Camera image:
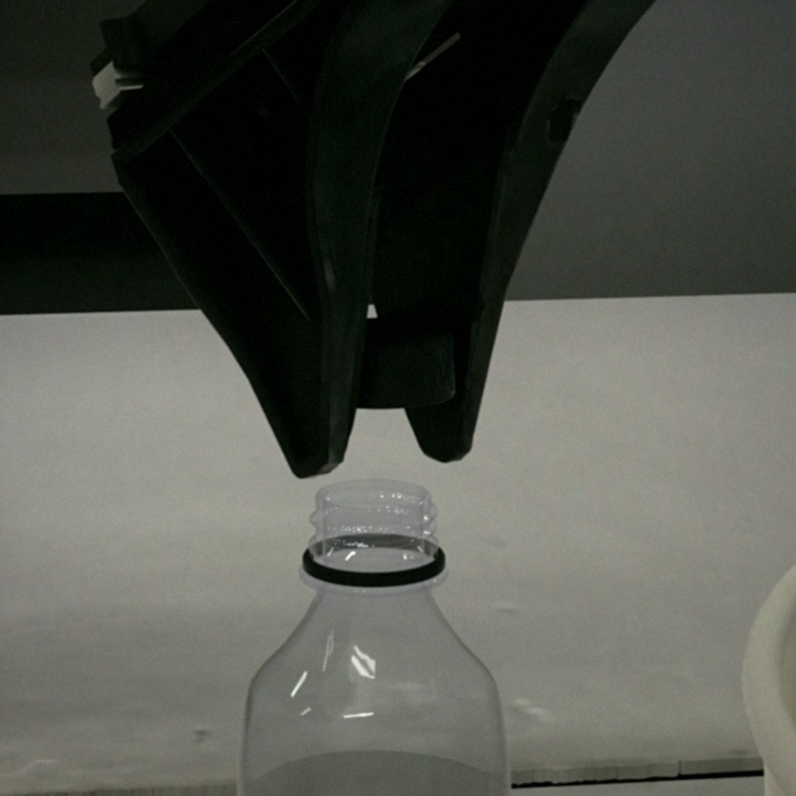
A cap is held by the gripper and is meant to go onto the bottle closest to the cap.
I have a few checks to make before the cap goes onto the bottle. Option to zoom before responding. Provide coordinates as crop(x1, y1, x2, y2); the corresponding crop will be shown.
crop(250, 310, 520, 580)
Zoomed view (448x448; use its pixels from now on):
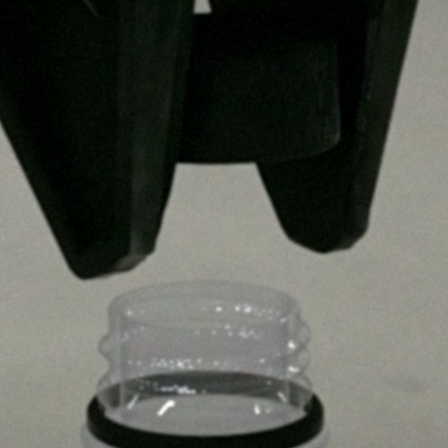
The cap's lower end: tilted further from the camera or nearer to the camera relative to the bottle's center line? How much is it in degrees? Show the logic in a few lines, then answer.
If it were straight, the cap would be seen about 76° from end-on
It's seen about 78° from end-on
Its top leans 78 - 76 = 2° further from the camera, so its lower end points nearer to the camera
Answer: Nearer, 2°
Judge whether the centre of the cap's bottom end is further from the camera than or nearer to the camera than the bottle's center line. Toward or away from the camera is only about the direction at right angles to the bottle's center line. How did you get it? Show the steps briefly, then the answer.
Lower end at (221, 140), bottle at (204, 305)
Gap along the axis ≈ 22.6 mm
Pushed straight on, it lands at (221, 312)
Its miss has a component of 6.7 px nearer to the camera
Scale that way ≈ 2.13 px/mm
Offset = 6.7 / 2.13 = 3.1 mm
Answer: Nearer
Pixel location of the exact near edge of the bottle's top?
(203, 332)
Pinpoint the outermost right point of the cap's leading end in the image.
(339, 138)
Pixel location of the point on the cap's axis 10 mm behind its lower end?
(220, 62)
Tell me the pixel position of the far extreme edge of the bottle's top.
(204, 279)
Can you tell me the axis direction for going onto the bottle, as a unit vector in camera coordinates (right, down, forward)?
[0.00, 0.97, 0.24]
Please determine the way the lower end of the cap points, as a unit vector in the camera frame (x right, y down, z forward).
[0.01, 0.98, 0.21]
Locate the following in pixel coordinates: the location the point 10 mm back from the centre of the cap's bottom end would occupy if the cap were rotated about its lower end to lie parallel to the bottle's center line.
(221, 63)
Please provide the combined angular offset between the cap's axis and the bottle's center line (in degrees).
2°
